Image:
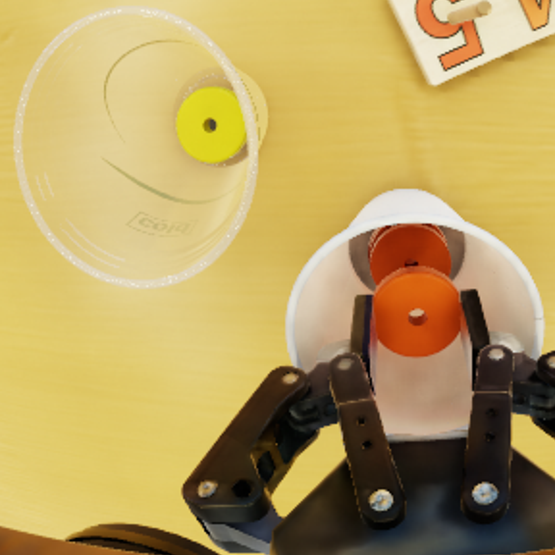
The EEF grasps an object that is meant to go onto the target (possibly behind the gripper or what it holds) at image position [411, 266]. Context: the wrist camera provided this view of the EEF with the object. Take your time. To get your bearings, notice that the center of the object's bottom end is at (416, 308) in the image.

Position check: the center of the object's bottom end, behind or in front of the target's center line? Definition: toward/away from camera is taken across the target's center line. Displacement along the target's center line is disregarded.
behind
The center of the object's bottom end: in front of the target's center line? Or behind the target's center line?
behind
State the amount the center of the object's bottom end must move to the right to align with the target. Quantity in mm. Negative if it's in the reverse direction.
-0.2
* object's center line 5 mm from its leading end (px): (416, 313)
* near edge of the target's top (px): (406, 227)
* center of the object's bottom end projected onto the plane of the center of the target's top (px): (412, 280)
